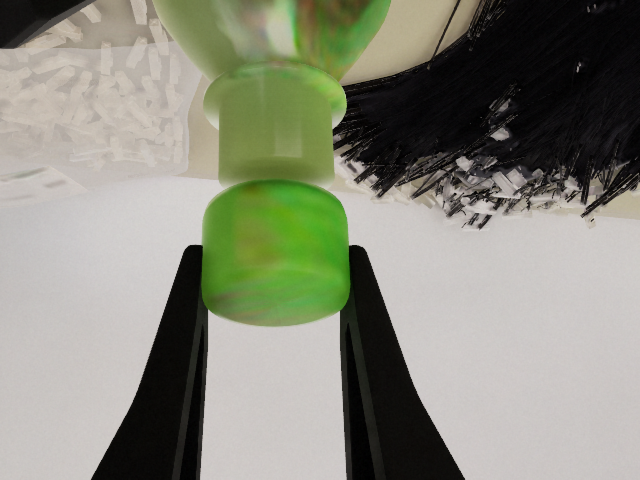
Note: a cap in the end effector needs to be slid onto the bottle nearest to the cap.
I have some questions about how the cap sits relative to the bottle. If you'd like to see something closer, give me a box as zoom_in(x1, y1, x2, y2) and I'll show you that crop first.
zoom_in(140, 120, 360, 340)
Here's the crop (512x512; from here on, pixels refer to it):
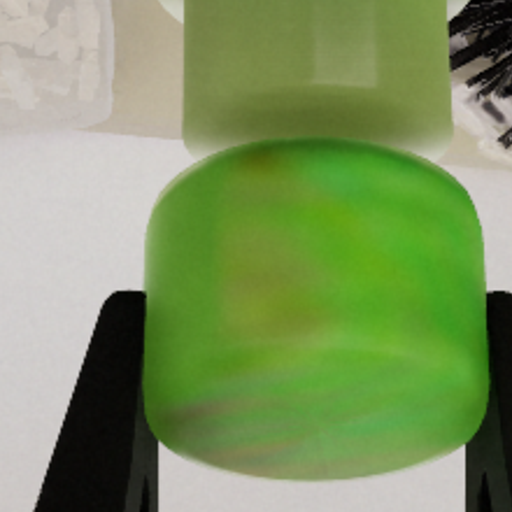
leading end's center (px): (315, 230)
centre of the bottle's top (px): (318, 139)
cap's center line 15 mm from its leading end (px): (316, 380)
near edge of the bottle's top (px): (318, 75)
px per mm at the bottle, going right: 11.2
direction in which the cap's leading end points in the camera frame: [-0.04, -0.87, 0.49]
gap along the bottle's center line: 7.3 mm
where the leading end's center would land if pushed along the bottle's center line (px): (314, 157)
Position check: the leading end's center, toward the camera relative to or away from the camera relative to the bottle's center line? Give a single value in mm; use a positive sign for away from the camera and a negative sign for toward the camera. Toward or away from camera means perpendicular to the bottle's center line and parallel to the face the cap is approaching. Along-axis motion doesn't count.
3.7
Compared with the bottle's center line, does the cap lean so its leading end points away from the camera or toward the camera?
away
